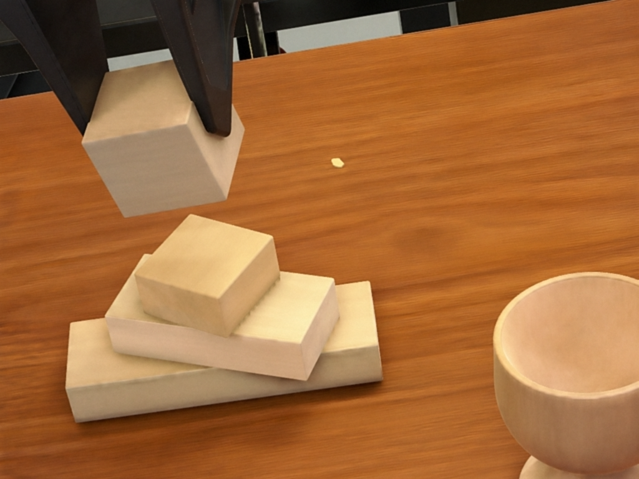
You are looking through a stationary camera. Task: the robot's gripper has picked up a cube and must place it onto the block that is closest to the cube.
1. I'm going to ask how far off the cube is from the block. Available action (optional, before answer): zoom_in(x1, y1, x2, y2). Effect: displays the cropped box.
zoom_in(100, 30, 410, 340)
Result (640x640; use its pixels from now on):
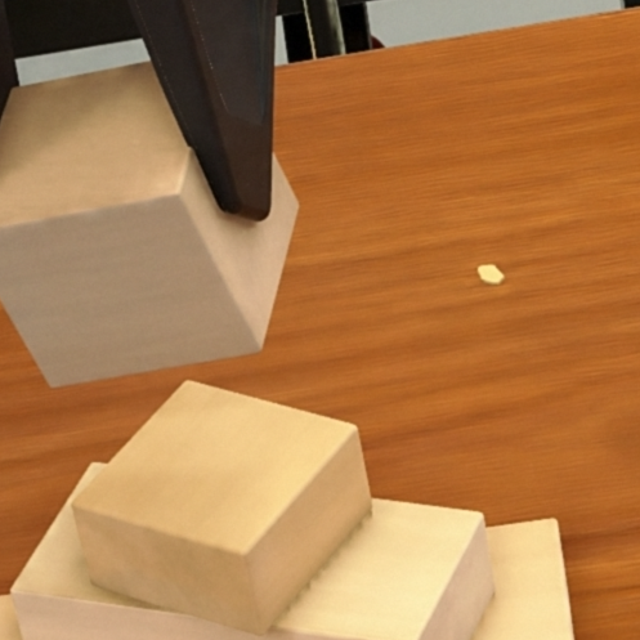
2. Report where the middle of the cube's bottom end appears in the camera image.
(176, 297)
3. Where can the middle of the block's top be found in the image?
(214, 462)
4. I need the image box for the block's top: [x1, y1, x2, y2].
[66, 376, 360, 554]
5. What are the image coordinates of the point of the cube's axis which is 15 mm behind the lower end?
(132, 213)
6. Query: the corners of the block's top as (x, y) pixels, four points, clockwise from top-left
(185, 376), (360, 422), (244, 554), (66, 502)
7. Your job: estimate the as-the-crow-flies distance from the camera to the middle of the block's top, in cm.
54.1 cm
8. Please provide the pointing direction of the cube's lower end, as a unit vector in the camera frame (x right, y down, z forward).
[0.34, 0.69, 0.63]
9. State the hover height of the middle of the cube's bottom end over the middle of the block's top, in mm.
29 mm
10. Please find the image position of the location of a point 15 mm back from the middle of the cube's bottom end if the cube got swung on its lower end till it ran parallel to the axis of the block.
(156, 203)
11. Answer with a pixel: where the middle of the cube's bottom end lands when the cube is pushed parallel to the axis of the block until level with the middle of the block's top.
(214, 465)
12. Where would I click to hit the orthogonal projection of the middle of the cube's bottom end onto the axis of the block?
(176, 294)
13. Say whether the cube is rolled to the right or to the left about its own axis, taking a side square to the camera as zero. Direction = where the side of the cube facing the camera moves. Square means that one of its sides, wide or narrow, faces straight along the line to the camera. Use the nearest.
Left
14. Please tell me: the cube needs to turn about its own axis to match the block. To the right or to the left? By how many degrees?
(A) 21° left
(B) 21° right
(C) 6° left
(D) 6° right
A
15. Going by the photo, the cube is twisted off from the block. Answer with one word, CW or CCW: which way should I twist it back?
CW
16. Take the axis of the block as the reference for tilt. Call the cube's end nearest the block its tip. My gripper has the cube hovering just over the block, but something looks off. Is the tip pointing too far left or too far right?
Too far right.
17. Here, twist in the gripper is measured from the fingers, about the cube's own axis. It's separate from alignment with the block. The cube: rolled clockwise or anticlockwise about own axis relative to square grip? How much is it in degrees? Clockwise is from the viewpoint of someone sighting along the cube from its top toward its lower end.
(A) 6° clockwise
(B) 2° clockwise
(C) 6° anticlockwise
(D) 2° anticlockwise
B
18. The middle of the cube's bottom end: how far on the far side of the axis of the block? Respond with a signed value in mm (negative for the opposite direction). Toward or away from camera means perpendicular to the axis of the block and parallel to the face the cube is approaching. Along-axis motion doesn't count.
-1
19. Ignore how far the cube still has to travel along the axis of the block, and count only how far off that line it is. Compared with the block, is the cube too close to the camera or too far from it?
Too close
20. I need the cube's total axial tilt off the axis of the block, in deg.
13°
